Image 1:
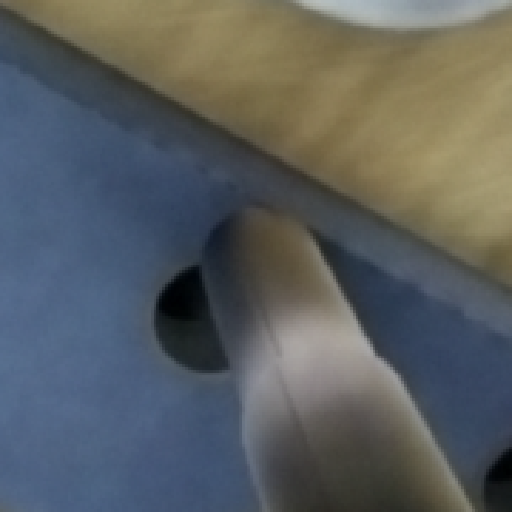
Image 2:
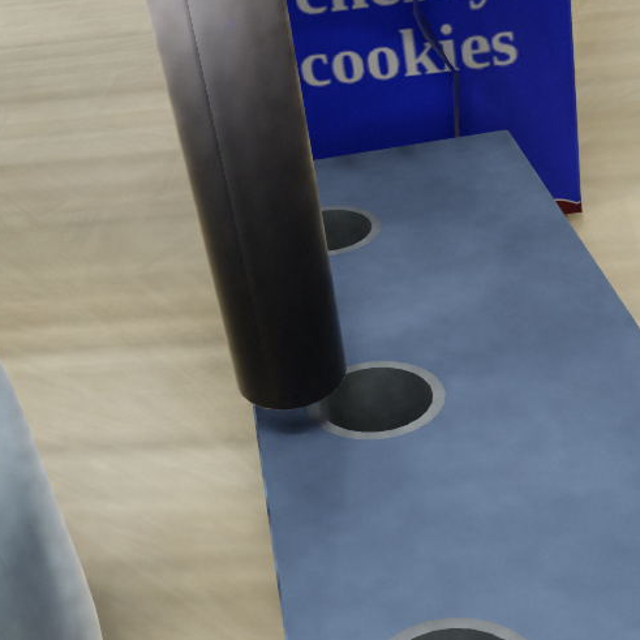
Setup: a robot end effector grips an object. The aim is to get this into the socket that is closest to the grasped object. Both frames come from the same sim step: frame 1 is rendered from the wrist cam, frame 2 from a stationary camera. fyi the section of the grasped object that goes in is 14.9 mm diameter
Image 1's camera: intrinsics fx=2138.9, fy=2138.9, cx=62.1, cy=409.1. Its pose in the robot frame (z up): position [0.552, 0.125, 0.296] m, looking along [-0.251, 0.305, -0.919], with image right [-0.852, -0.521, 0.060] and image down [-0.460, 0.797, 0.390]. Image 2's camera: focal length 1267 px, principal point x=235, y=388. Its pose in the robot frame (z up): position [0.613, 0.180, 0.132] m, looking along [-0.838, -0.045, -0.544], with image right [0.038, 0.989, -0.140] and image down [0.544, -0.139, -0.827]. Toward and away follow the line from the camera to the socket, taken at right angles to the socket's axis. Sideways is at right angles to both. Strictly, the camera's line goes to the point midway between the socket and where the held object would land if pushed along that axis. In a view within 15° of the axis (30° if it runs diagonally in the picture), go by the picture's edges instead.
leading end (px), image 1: x=258, y=262
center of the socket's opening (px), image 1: x=212, y=317
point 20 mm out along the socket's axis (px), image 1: x=232, y=374
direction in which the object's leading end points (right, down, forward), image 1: [-0.02, -0.31, 0.95]
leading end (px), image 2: x=292, y=376
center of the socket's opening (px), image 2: x=375, y=398
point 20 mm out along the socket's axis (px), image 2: x=362, y=269
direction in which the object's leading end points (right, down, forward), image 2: [0.18, 0.77, 0.60]
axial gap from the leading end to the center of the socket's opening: 6.0 mm
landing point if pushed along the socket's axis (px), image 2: x=297, y=413
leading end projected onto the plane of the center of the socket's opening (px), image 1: x=251, y=247
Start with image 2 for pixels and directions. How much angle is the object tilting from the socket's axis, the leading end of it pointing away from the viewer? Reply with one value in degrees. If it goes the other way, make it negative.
4.6
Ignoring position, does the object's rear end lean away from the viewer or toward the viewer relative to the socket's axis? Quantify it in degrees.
4.6° toward
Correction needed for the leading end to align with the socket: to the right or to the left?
right
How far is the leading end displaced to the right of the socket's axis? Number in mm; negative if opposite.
-10.8
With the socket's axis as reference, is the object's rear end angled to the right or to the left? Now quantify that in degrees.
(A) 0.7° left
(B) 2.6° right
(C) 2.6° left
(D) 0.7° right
C
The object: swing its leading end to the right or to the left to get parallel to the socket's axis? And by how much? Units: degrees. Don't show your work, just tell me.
2.6° left
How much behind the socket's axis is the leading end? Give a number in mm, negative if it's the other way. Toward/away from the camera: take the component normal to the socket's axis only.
-1.3
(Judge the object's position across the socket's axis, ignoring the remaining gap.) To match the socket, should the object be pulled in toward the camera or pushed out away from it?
Pushed out
